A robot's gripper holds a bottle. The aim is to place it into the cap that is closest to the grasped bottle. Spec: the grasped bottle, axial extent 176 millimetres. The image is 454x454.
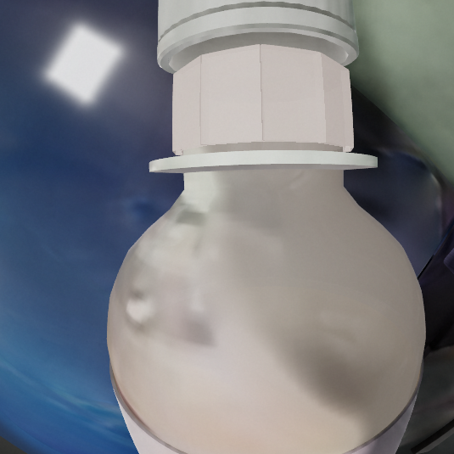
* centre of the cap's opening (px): (258,61)
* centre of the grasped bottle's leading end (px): (261,83)
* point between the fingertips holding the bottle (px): (269,453)
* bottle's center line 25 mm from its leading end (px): (264,214)
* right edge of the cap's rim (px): (345,61)
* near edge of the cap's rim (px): (257,31)
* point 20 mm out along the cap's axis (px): (263,159)
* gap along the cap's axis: 5 mm
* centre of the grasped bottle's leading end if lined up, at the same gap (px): (260,85)
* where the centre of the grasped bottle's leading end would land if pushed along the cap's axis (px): (260,58)

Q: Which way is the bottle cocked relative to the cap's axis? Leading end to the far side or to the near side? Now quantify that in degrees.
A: 10 degrees to the far side

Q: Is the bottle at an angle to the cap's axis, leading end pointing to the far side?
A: yes

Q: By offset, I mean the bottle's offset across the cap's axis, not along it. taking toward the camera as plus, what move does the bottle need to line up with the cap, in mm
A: -2 mm

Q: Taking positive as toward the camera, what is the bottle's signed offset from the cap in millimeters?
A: +2 mm
